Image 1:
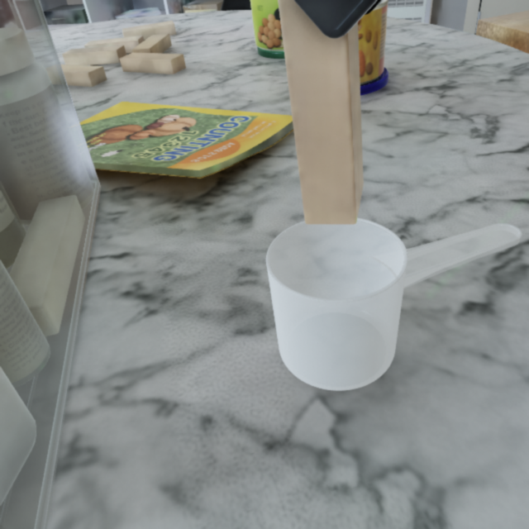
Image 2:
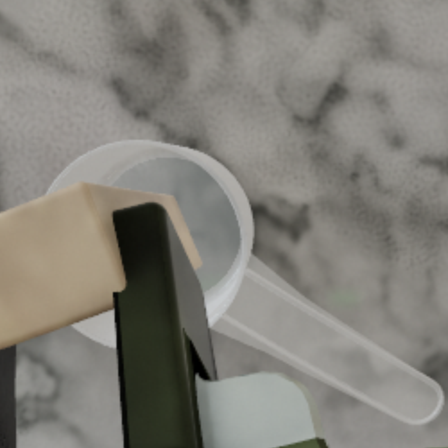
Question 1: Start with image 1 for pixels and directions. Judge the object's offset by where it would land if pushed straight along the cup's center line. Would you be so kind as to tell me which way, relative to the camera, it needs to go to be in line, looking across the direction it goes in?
Toward the camera

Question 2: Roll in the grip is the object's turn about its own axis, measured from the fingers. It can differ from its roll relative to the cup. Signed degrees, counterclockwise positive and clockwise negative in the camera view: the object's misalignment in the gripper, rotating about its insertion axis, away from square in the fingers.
8°

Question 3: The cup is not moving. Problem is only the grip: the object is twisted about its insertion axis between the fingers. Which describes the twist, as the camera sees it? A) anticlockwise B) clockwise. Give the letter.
A

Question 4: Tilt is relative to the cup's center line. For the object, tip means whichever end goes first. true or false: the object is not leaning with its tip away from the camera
true

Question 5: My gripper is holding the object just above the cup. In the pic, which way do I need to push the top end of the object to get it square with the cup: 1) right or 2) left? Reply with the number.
1
